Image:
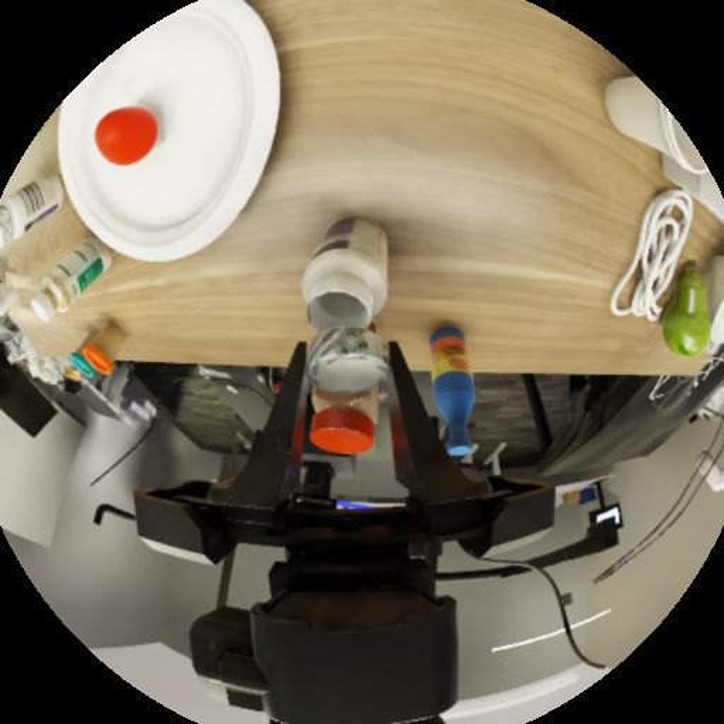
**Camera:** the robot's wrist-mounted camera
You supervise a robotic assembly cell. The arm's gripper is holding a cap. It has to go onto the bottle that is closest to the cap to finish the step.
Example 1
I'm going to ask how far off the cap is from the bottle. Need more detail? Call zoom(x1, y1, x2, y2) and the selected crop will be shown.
zoom(270, 250, 430, 410)
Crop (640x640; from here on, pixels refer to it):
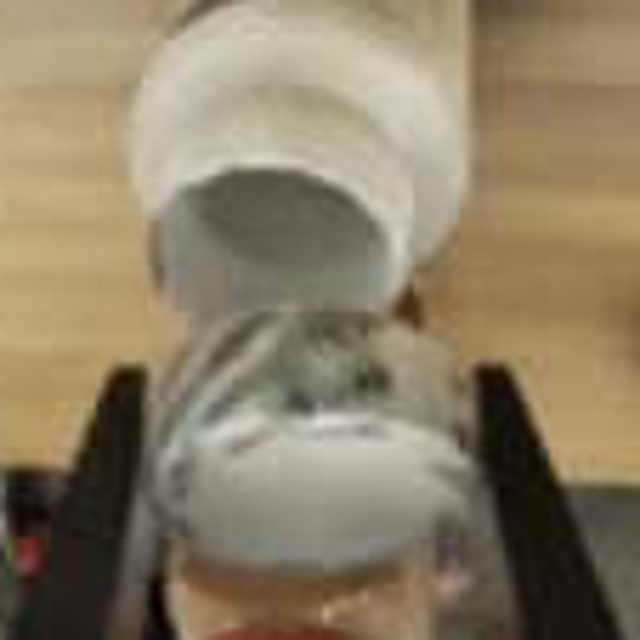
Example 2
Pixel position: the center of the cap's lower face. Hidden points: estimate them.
(308, 390)
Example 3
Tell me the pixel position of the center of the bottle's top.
(274, 264)
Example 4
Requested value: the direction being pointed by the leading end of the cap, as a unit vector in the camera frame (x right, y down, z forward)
[-0.05, -0.87, 0.50]
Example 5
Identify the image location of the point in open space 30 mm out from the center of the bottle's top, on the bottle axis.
(235, 457)
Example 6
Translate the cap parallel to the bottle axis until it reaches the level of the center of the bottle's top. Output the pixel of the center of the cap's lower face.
(314, 349)
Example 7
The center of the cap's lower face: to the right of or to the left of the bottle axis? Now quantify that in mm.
6.6 mm right
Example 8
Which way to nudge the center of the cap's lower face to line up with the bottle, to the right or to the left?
Left
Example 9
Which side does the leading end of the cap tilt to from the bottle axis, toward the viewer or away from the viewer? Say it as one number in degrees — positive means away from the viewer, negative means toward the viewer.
-10
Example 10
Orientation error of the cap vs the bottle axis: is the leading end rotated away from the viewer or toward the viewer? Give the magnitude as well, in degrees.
10° toward
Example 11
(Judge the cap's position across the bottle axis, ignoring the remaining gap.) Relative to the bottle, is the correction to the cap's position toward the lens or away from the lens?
Toward the lens
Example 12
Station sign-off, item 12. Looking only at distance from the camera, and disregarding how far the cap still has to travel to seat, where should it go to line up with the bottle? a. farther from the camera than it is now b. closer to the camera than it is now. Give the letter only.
b
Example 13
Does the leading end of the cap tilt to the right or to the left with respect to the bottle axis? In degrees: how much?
9° left
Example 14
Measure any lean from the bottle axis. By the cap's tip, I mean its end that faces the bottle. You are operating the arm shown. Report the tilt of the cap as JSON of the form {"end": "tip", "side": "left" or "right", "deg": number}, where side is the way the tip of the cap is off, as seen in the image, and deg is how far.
{"end": "tip", "side": "left", "deg": 9}
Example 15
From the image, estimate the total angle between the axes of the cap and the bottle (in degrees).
13
